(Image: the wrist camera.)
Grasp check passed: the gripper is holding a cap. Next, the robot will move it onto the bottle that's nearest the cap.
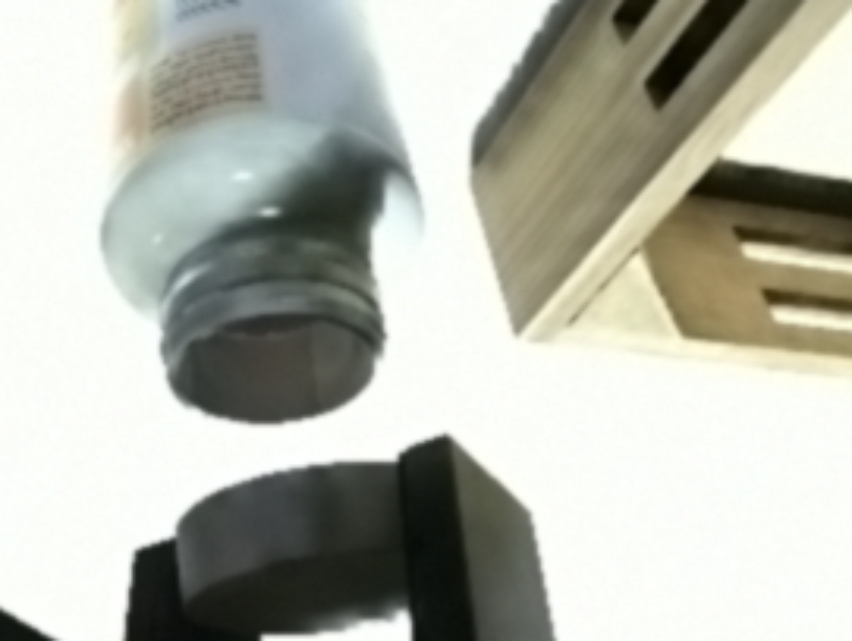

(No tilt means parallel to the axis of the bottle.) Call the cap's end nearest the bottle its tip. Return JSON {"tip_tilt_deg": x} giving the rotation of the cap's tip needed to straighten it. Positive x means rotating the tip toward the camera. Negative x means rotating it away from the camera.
{"tip_tilt_deg": -6}
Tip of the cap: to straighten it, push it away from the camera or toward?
Away
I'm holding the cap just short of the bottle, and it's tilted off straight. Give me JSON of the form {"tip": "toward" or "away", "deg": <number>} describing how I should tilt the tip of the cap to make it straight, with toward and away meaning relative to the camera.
{"tip": "away", "deg": 6}
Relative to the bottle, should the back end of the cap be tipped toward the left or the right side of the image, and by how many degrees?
Toward the left side, 2 degrees
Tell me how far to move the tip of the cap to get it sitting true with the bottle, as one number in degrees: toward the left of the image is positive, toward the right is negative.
-2°
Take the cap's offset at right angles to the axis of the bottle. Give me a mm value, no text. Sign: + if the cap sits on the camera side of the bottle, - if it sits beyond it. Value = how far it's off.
6.7
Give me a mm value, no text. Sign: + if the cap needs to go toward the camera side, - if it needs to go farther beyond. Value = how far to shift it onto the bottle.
-6.7
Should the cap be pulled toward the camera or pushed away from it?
pushed
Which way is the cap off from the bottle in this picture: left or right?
right
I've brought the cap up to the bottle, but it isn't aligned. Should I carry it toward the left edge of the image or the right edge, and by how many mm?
The left edge, 4.3 mm
